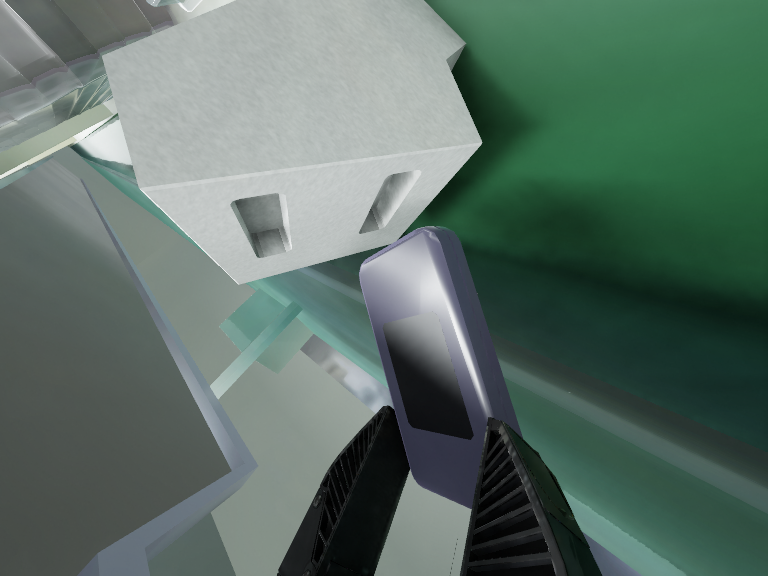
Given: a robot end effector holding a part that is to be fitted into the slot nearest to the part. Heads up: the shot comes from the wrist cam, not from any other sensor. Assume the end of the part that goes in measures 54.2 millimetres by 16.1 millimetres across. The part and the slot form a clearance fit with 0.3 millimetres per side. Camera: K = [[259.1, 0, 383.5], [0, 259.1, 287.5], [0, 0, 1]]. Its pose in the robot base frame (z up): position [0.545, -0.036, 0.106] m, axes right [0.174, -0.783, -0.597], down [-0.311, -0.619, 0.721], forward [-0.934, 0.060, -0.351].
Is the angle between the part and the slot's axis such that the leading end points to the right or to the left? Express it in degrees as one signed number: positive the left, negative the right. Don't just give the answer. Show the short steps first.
Leading end at x=398, y=244
50 mm back along its center line: x=429, y=352
If it were straight, that would be at x=438, y=349
The difference has a component of 9.7 px to the left
At about 2.3 px/mm, that's 9.7 / 2.3 = 4.2 mm
Its tail end leans asin(4.2 / 50) = 5° that way, so its leading end points to the right
Final answer: -5

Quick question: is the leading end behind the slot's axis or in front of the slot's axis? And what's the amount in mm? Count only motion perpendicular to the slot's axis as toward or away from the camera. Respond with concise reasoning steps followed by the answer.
Leading end at x=398, y=244, slot at x=385, y=207
Gap along the axis ≈ 20.0 mm
Pushed straight in, it lands at x=383, y=205
Its miss has a component of 3.2 px toward the viewer
Scale that way ≈ 0.83 px/mm
Offset = 3.2 / 0.83 = 3.9 mm
Final answer: In front, 3.9 mm

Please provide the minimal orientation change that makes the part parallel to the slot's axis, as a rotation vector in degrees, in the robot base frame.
[5, 0, 1]

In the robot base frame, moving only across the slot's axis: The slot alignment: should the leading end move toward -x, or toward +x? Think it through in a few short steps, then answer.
Move to the right ≈ 0.4 mm, along [0.38, -0.51, -0.77]
Move away from the viewer ≈ 3.8 mm, along [-0.92, -0.09, -0.39]
x: 0.4 × 0.38 + 3.8 × -0.92 = -3.3 mm
Final answer: -x

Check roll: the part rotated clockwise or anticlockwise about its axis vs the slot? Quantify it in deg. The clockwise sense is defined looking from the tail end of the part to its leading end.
Clockwise, 21°

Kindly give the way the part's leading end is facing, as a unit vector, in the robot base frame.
[0.15, 0.81, -0.57]

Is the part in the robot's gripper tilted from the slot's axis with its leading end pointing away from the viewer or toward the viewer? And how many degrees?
Away, 1°

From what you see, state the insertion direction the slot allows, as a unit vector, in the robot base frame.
[0.13, 0.86, -0.50]
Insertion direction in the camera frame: [-0.35, -0.93, 0.10]
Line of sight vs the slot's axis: 68°
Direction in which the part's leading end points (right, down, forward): [-0.27, -0.96, 0.11]
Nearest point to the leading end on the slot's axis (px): x=399, y=246
